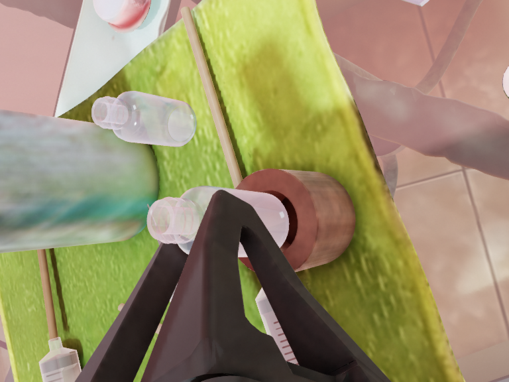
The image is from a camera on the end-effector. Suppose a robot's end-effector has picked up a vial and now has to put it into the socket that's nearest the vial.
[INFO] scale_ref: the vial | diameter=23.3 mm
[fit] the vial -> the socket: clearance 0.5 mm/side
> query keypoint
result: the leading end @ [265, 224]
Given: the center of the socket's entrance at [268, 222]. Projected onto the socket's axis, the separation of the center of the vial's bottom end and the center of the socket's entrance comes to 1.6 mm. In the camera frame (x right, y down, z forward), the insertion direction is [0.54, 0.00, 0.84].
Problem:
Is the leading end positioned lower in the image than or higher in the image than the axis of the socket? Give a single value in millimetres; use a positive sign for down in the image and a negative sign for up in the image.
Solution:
0.6
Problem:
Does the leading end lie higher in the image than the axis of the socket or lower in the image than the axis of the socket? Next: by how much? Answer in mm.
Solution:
0.6 mm lower
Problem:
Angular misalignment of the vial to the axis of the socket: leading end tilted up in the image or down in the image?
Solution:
down
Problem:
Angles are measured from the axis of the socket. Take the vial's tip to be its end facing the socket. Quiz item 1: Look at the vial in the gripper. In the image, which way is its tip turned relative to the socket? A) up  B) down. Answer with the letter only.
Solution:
B
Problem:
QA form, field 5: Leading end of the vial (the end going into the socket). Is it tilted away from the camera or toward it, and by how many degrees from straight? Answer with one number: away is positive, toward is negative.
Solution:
-4.8°
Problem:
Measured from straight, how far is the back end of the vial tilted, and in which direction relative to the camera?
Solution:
4.8°, away from the camera
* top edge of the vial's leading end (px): [264, 194]
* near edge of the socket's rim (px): [297, 219]
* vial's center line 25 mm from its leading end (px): [221, 222]
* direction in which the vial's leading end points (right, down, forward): [0.61, 0.08, 0.79]
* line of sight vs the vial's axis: 36.6 deg
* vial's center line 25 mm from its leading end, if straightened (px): [226, 228]
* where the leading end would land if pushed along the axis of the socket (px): [268, 224]
